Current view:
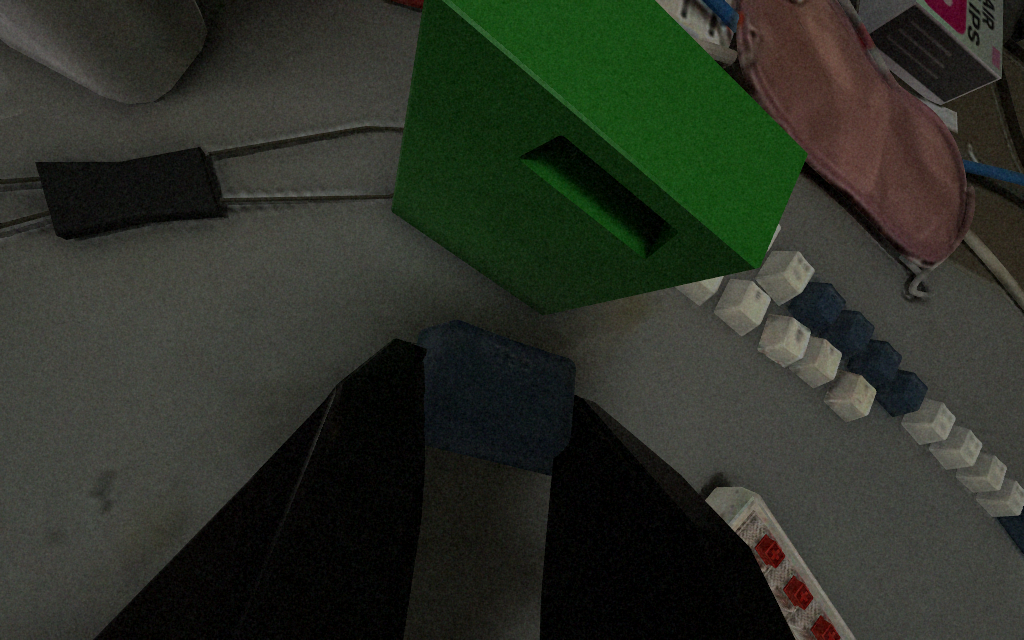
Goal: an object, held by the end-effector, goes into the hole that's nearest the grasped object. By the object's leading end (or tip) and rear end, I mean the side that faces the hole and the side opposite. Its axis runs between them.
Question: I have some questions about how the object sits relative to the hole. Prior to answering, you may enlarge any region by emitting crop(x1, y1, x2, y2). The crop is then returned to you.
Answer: crop(370, 90, 840, 560)
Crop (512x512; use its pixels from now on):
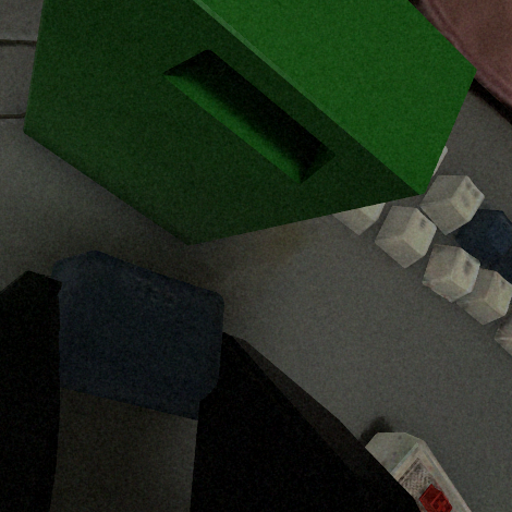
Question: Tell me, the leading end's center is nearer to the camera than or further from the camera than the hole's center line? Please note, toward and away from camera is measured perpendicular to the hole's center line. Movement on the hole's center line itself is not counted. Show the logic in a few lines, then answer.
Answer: Leading end at [149, 277], hole at [252, 119]
Gap along the axis ≈ 28.7 mm
Pushed straight in, it lands at [232, 133]
Its miss has a component of 22.3 px further from the camera
Scale that way ≈ 3.5 px/mm
Offset = 22.3 / 3.5 = 6.4 mm
So: Further
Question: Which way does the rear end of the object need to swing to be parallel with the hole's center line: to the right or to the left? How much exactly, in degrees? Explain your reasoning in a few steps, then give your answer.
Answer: Leading end at [149, 277]
10 mm back along its center line: [137, 339]
If it were straight, that would be at [116, 334]
The difference has a component of 21.2 px to the right
At about 6.83 px/mm, that's 21.2 / 6.83 = 3.1 mm
Its rear end leans asin(3.1 / 10) = 18° that way, so its leading end points to the left
So: Left, 18 deg
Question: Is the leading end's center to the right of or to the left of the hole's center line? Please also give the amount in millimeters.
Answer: Left, 1.7 mm
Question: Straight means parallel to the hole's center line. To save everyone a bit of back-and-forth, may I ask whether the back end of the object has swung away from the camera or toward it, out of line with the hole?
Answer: Toward
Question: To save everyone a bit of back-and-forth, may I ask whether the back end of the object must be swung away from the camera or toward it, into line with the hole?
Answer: Away
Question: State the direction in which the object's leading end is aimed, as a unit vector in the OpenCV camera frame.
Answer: [0.16, -0.87, 0.47]
